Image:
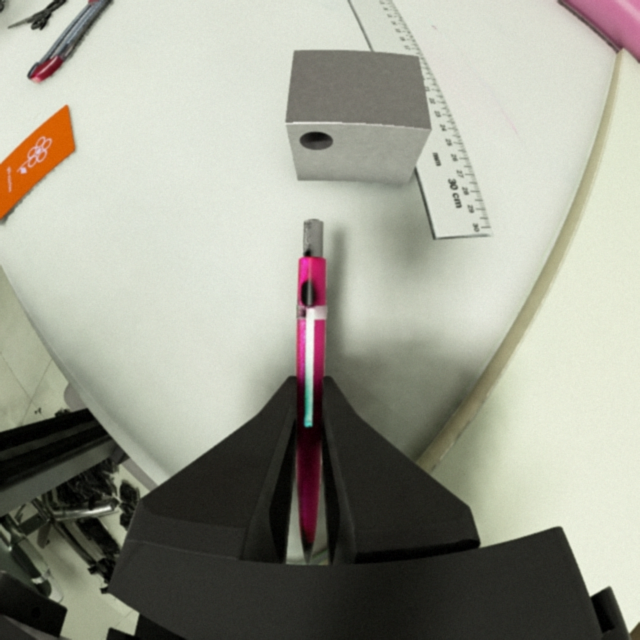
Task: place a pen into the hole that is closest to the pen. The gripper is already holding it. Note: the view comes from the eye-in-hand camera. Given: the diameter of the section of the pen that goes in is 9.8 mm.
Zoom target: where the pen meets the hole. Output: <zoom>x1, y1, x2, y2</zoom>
<zoom>170, 20, 440, 290</zoom>
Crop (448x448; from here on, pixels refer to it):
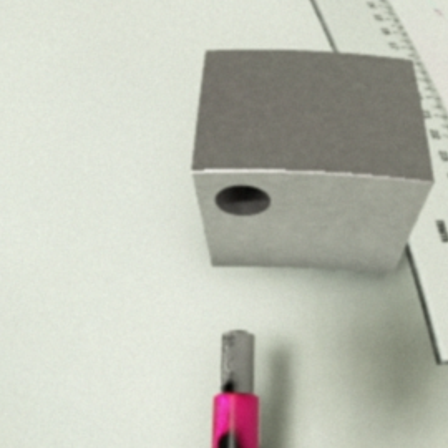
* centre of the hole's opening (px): [242, 201]
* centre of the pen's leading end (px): [238, 332]
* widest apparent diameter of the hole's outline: 56 px
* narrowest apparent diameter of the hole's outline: 31 px
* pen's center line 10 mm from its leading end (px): [236, 380]
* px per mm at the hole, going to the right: 4.4
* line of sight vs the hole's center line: 55 degrees
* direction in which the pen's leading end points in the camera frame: [0.02, -1.00, -0.07]
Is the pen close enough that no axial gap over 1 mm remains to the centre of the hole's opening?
no
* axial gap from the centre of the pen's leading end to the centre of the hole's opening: 3.47 cm
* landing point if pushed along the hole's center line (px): [244, 195]
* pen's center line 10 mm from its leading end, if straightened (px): [236, 379]
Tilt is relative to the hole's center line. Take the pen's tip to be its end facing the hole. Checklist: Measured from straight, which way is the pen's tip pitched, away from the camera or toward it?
The tip is pitched 8° toward the camera.
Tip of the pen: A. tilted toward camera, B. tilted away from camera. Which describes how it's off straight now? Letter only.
A
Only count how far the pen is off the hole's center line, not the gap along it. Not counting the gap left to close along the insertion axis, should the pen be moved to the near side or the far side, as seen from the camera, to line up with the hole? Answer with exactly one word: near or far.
far
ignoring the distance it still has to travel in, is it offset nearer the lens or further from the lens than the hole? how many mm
nearer the lens, 2.3 mm
